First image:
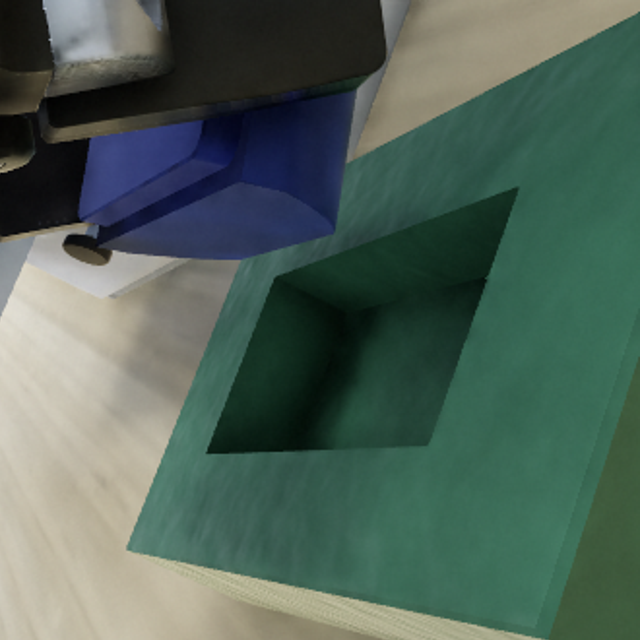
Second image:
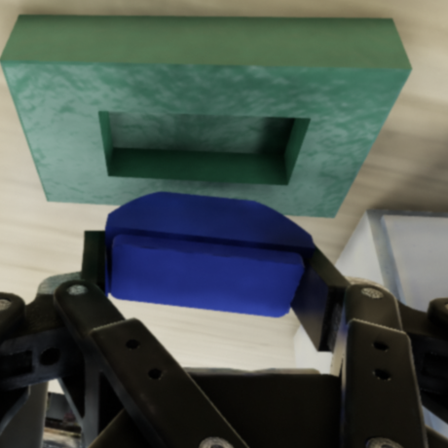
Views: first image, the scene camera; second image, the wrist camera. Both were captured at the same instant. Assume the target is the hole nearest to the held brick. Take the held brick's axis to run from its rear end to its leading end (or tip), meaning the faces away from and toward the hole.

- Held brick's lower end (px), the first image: (300, 139)
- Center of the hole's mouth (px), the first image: (335, 343)
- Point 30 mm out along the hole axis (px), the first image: (148, 250)
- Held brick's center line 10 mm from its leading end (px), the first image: (235, 124)
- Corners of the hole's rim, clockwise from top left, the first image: (274, 276), (520, 185), (428, 446), (205, 454)
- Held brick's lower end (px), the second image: (200, 230)
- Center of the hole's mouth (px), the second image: (198, 150)
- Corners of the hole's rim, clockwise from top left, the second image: (97, 110), (311, 118), (287, 185), (107, 176)
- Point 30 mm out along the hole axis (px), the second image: (196, 226)
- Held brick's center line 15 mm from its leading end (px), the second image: (201, 261)
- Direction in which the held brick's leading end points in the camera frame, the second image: [0.10, -0.62, 0.78]
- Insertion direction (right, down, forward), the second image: [0.11, -0.79, 0.60]
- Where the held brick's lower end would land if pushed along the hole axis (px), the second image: (201, 197)
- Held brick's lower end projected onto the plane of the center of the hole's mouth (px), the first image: (386, 184)

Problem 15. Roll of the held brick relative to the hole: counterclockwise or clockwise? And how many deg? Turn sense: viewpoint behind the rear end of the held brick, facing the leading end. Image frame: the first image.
5 degrees clockwise

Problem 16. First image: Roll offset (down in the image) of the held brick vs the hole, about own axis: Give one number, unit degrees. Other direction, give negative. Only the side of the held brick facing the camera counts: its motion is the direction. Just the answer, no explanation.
5

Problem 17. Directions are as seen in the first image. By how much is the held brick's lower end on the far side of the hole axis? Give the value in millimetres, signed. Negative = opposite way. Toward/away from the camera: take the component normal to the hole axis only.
12

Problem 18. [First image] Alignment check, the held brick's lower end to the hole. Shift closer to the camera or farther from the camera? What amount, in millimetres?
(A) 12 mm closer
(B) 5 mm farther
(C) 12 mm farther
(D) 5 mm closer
A

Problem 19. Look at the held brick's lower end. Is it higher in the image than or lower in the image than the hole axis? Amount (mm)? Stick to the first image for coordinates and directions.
23 mm higher

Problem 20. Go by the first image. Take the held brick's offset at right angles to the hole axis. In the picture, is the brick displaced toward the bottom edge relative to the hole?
No

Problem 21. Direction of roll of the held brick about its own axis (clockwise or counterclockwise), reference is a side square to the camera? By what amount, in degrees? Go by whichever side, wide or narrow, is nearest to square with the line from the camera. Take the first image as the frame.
17 degrees counterclockwise

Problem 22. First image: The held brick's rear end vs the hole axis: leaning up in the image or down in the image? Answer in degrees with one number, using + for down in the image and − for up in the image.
14

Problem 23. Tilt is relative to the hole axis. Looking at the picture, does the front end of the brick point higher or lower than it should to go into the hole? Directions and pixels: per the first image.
higher

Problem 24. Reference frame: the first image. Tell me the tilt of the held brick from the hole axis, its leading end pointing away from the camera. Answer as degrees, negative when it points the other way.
5

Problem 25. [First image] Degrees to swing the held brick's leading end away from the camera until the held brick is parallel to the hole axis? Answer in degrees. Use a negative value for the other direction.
-5

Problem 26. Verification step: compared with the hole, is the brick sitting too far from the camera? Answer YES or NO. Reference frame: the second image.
YES
